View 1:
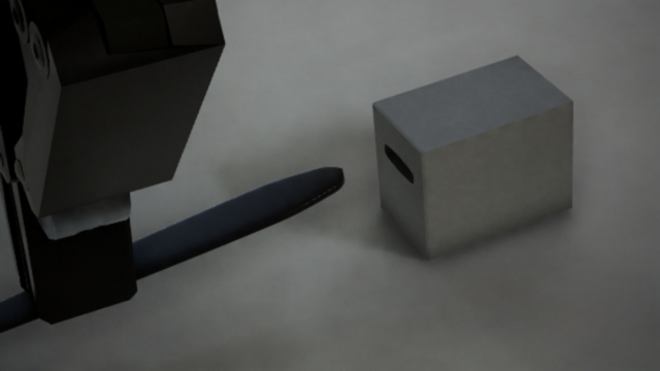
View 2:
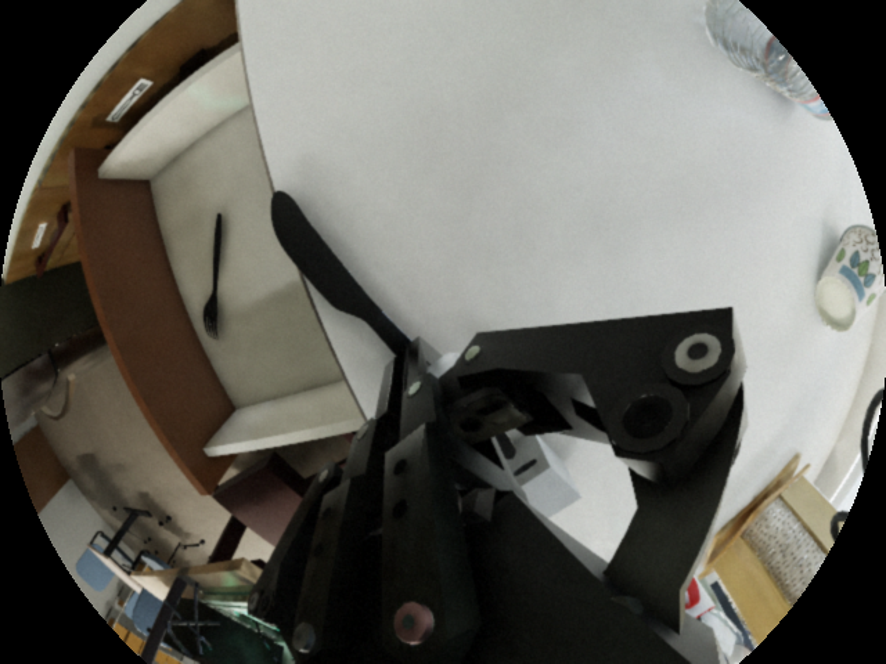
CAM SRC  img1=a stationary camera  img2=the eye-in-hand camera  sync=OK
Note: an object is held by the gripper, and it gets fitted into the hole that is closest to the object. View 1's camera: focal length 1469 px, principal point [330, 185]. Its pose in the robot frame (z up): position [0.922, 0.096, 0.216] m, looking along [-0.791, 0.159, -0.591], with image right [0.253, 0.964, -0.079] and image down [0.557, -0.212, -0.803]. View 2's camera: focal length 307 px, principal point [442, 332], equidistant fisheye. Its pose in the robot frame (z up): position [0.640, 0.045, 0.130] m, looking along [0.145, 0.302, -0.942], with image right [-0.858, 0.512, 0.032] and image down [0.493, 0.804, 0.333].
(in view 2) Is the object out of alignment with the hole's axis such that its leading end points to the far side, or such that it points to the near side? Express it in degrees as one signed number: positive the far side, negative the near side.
-5
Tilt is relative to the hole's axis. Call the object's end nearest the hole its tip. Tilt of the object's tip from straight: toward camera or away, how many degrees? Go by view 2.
Toward, 5°
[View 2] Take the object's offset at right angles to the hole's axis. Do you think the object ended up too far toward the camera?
Yes
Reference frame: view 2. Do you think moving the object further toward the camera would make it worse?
Yes
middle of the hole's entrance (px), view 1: [398, 163]
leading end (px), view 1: [343, 173]
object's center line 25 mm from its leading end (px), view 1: [242, 216]
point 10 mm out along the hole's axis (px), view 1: [359, 177]
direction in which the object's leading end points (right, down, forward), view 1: [0.89, -0.38, 0.26]
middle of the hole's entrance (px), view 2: [525, 467]
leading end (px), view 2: [512, 456]
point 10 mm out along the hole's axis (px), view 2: [514, 458]
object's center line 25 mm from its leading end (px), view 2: [480, 426]
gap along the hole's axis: 13.6 mm
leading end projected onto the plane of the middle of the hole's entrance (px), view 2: [527, 469]
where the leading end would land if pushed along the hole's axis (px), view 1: [397, 154]
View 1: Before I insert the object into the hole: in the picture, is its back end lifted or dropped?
Dropped
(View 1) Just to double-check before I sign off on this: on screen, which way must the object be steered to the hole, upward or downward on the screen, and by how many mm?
Downward, 2.1 mm
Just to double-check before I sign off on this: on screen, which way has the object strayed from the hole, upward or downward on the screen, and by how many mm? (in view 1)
Upward, 2.1 mm
